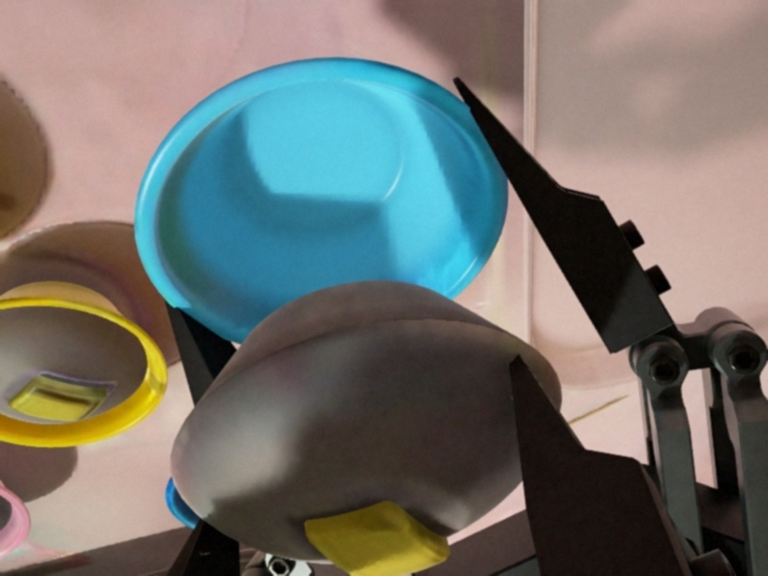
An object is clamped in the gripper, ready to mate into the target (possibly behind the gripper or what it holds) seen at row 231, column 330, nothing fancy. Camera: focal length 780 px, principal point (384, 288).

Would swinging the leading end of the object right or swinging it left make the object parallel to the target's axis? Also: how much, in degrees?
0 degrees

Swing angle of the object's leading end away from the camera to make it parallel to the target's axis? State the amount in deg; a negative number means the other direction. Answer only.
4

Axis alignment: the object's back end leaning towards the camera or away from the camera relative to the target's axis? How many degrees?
4 degrees away

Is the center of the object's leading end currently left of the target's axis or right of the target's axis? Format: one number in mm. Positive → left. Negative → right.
0.6
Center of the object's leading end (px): (354, 355)
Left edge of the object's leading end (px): (236, 382)
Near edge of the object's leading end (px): (337, 277)
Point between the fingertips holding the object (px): (366, 436)
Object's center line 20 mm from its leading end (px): (376, 455)
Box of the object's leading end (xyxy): [232, 273, 469, 421]
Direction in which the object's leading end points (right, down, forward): [-0.20, -0.74, 0.64]
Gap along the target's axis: 33.8 mm
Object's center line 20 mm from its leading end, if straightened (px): (375, 451)
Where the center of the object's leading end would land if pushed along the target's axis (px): (327, 231)
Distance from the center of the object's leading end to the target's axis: 0.6 mm
